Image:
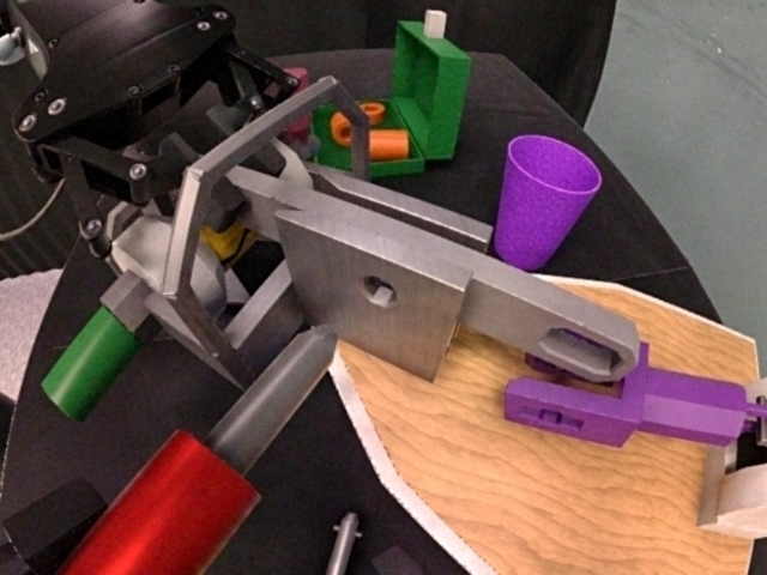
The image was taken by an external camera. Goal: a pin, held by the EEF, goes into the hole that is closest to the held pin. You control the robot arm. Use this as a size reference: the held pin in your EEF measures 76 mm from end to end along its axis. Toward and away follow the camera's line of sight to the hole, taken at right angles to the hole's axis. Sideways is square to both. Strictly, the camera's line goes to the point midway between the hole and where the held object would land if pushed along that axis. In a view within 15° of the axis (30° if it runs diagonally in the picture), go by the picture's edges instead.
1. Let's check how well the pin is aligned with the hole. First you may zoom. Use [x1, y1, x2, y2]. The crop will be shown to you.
[110, 140, 470, 500]
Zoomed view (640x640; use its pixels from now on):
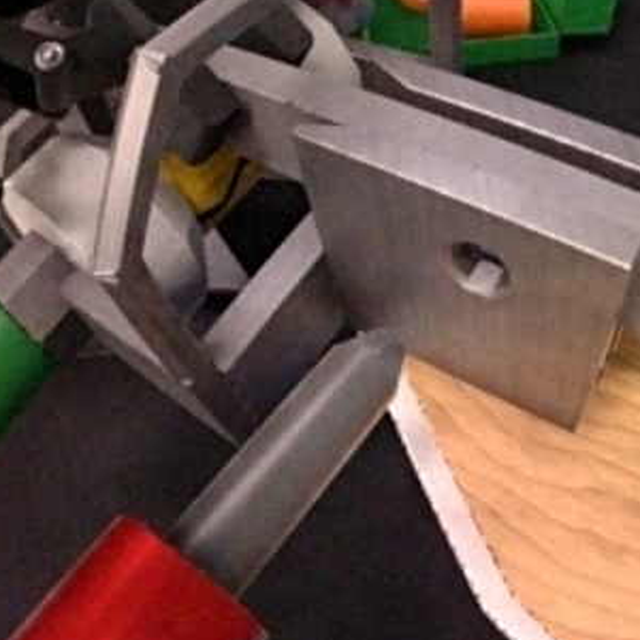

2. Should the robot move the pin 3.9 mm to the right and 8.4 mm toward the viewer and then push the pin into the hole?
Not yet. That move goes the wrong way. Tilt the pin's back end 4 deg to the right and 11 deg away from the viewer, pivoting on its leading end. Move the pin 3.9 mm to the right and 8.4 mm away from the viewer. Then guide it straight in.

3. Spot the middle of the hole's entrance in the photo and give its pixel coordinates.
(478, 270)

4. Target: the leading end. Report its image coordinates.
(390, 341)

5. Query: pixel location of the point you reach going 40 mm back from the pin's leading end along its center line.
(149, 629)

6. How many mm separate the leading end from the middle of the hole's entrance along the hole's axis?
19.3 mm

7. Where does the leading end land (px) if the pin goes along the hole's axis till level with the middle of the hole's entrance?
(472, 224)

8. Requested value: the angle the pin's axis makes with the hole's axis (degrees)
12 deg
